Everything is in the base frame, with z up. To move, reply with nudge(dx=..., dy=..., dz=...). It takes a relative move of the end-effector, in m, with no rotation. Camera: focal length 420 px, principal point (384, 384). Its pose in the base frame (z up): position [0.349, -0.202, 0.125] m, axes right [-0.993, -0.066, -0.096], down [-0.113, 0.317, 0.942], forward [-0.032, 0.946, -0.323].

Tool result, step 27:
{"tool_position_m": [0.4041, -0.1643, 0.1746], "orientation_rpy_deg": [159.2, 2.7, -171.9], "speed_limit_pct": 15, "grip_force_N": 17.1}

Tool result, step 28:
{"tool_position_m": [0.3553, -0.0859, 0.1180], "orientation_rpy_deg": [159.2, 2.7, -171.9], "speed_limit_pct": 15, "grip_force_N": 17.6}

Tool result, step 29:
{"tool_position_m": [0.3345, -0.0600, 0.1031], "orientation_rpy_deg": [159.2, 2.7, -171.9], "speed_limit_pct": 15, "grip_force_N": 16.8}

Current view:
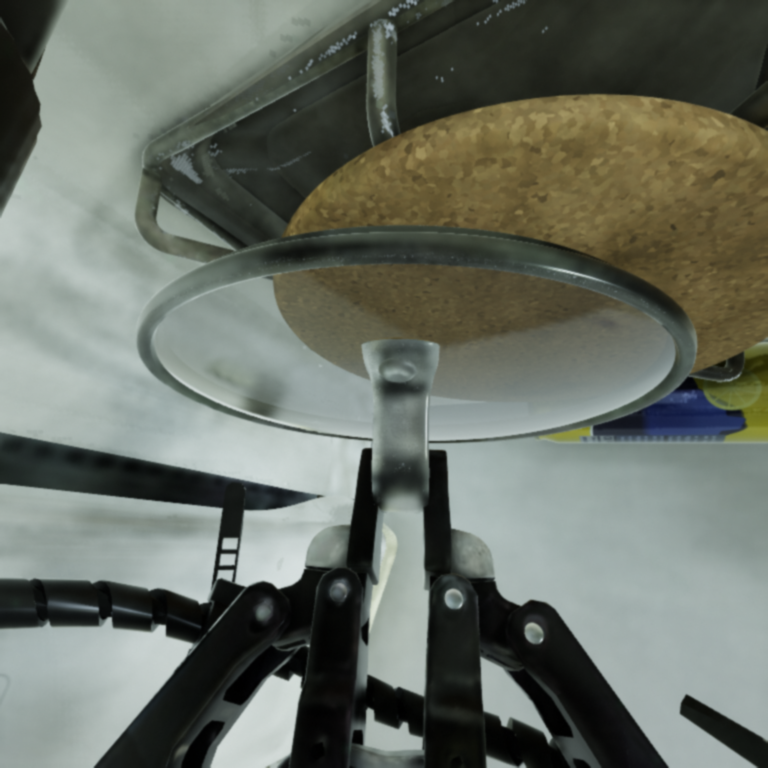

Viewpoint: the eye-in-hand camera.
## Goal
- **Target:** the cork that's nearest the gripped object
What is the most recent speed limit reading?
15%
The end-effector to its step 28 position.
nudge(dx=0.0208, dy=-0.0259, dz=0.0149)
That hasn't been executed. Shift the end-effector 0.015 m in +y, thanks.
nudge(dx=0.0000, dy=0.0150, dz=0.0000)
